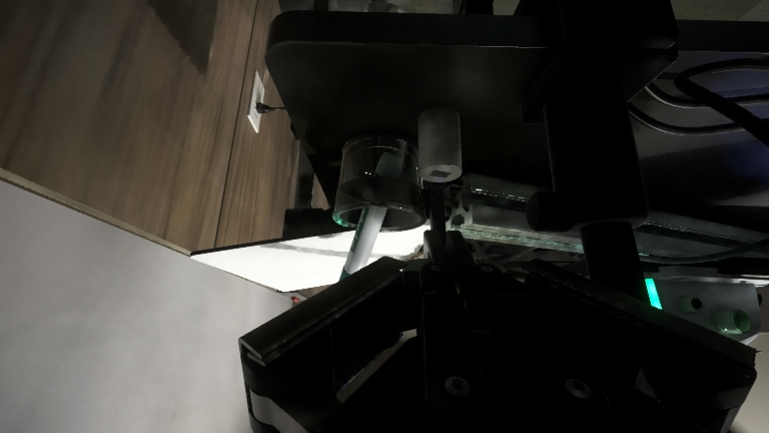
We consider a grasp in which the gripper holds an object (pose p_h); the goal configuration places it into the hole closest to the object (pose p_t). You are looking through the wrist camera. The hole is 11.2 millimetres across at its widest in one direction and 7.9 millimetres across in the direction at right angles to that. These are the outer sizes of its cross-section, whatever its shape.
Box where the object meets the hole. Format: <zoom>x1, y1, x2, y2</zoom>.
<zoom>400, 150, 510, 260</zoom>
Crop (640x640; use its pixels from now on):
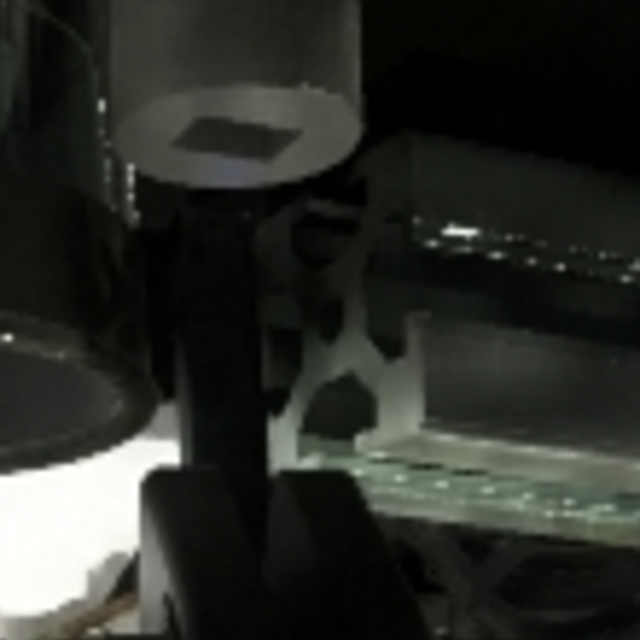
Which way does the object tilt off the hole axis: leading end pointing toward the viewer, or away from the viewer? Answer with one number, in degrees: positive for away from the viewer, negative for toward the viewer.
+13
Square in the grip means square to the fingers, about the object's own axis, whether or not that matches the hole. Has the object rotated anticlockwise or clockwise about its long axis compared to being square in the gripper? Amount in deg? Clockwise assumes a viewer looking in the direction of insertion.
Can't tell exactly from this view: somewhere between 34° clockwise and 1° anticlockwise. A closer look or another angle would help.
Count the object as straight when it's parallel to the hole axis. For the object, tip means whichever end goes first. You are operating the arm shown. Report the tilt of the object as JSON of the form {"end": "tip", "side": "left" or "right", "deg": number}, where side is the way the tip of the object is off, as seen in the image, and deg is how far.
{"end": "tip", "side": "left", "deg": 2}
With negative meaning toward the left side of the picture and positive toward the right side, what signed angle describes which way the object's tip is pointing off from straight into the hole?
-2°
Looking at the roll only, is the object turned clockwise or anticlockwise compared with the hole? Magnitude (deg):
Hard to tell from this view: probably between 16° clockwise and 20° anticlockwise. A closer look or another angle would help.
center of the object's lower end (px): [209, 220]
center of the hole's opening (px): [235, 139]
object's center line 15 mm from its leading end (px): [217, 352]
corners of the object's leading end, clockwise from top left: [178, 203], [253, 212], [240, 236], [167, 228]
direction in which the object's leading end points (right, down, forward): [0.03, -0.86, 0.50]
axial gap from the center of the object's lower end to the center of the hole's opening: 8.3 mm
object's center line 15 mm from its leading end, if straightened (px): [212, 367]
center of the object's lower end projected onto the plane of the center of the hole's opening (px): [208, 142]
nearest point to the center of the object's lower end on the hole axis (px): [237, 217]
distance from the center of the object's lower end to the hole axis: 2.7 mm
